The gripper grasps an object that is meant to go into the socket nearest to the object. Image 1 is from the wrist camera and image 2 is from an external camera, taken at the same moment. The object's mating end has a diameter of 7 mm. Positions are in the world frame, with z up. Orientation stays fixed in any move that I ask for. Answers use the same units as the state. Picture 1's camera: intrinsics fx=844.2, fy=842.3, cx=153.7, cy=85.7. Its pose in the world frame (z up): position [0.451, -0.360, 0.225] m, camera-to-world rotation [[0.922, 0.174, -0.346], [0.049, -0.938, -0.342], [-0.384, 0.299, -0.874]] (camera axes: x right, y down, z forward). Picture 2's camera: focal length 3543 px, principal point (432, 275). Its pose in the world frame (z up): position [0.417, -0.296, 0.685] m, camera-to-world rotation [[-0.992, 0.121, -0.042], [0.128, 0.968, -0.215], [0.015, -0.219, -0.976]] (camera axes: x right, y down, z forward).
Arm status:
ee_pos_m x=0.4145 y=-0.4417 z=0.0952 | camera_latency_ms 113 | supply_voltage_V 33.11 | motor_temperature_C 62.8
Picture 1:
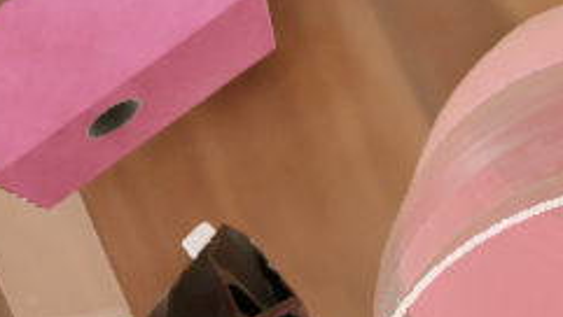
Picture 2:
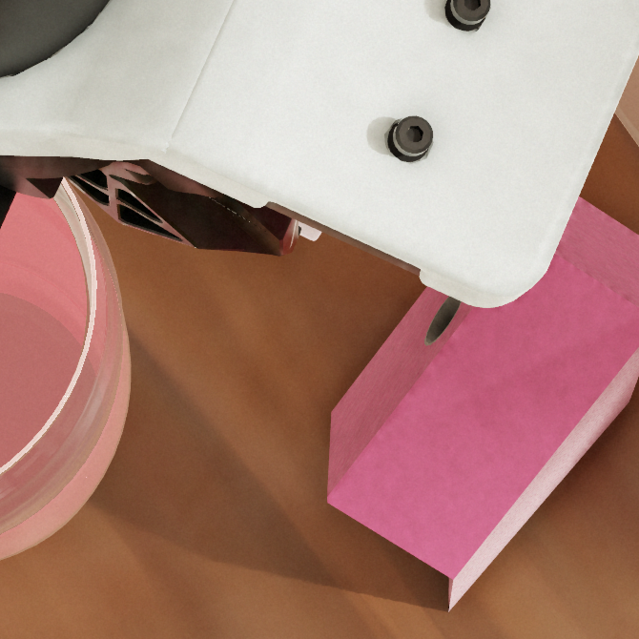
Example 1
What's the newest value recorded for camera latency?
113 ms
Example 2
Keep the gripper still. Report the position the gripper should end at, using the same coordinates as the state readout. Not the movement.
x=0.4145 y=-0.4417 z=0.0952
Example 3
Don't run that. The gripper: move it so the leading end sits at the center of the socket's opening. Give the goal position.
x=0.3958 y=-0.4247 z=0.0909
